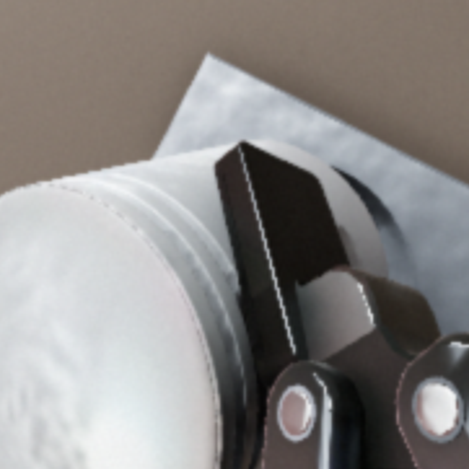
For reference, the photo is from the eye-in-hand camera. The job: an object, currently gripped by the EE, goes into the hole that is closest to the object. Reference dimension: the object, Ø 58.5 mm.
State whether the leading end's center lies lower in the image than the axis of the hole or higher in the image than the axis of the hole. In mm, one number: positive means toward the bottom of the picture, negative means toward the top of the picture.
-4

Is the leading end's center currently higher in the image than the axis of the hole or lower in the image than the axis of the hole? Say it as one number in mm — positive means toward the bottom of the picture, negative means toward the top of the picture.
-4

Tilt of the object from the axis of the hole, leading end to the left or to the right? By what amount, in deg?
15° right

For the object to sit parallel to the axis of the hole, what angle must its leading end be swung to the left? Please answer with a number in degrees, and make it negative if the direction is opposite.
15

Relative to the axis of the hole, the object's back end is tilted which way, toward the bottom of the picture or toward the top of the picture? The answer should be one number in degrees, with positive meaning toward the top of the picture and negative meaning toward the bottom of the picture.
-9

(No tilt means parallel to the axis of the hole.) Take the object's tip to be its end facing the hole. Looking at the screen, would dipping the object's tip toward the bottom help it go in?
Yes

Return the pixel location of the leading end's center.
[267, 265]

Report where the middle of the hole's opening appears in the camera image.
[294, 275]

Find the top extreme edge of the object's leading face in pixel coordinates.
[256, 140]

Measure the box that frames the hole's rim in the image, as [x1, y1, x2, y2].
[188, 159, 412, 400]

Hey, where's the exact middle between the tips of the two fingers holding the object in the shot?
[151, 236]

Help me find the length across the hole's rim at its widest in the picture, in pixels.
244

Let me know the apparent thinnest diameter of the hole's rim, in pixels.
222

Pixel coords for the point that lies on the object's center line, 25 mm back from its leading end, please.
[209, 297]

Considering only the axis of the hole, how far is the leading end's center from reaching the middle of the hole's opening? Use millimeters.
Can't tell exactly when looking along the axis: roughly 18 to 38 mm. A side view would settle it.

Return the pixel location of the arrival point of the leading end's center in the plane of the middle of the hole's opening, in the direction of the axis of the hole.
[287, 257]
